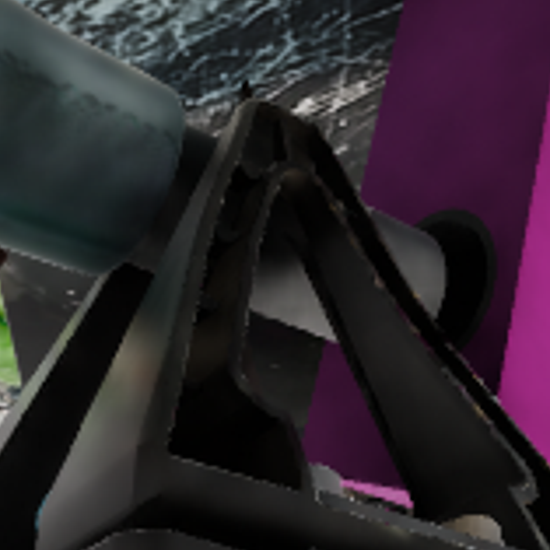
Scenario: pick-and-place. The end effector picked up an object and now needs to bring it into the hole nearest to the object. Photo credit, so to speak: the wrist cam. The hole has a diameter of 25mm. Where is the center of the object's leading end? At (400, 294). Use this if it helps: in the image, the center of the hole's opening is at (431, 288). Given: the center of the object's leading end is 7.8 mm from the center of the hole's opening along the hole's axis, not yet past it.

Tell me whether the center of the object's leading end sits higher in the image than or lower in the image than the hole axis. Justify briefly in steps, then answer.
Leading end at (400, 294), hole at (431, 288)
Gap along the axis ≈ 7.8 mm
Pushed straight in, it lands at (434, 309)
Its miss has a component of 18.5 px toward the bottom of the picture
Scale that way ≈ 5.93 px/mm
Offset = 18.5 / 5.93 = 3.1 mm
=> Lower
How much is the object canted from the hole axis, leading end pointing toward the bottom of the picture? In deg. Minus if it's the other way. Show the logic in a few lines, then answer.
Leading end at (400, 294)
50 mm back along its center line: (139, 185)
If it were straight, that would be at (142, 181)
The difference has a component of 4.4 px toward the bottom of the picture
At about 6.99 px/mm, that's 4.4 / 6.99 = 0.6 mm
Its tail end leans asin(0.6 / 50) = 1° that way, so its leading end points toward the top of the picture
=> -1
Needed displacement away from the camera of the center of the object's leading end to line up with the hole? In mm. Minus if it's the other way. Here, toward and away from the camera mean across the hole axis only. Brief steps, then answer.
Leading end at (400, 294), hole at (431, 288)
Gap along the axis ≈ 7.8 mm
Pushed straight in, it lands at (434, 309)
Its miss has a component of 10.8 px nearer to the camera
Scale that way ≈ 3.88 px/mm
Offset = 10.8 / 3.88 = 2.8 mm
=> 2.8
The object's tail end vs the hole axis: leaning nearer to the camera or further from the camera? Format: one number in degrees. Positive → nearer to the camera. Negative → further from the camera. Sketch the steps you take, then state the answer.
If it were straight, the object would be seen about 52° from end-on
It's seen about 52° from end-on
Its tail end leans 52 - 52 = 0°
=> 0
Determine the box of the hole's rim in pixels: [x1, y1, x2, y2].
[381, 219, 486, 359]
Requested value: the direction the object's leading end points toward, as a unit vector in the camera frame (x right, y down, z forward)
[0.82, 0.38, 0.43]
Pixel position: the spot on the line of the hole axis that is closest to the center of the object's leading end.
(397, 272)
